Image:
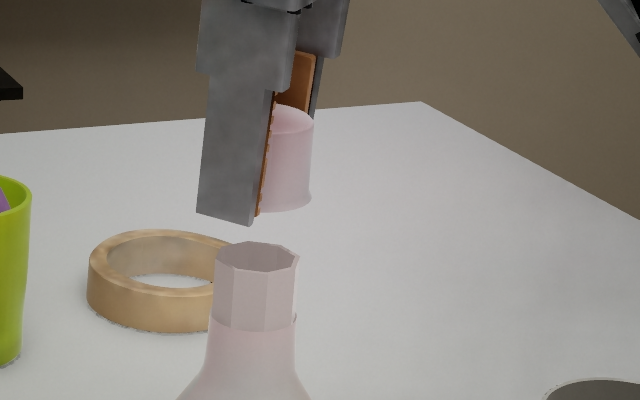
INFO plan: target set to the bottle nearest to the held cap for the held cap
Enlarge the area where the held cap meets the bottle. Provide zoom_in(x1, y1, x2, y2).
zoom_in(160, 120, 360, 320)
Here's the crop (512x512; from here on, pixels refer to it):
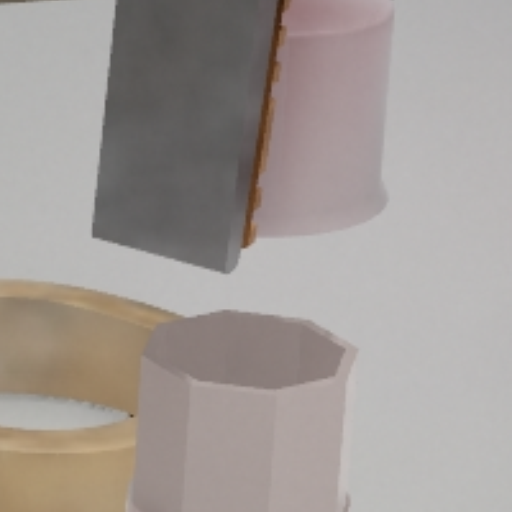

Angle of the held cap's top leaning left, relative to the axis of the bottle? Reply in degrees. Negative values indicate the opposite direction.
0

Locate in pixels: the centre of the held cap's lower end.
x=243, y=187

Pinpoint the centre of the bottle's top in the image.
x=250, y=351

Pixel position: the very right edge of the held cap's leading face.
x=388, y=197

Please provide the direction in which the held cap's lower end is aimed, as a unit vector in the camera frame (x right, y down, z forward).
[-0.08, 0.94, 0.33]

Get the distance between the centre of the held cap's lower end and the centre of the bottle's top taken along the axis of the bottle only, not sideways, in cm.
1.90 cm

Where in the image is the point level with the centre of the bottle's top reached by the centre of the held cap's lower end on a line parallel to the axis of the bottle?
x=232, y=348
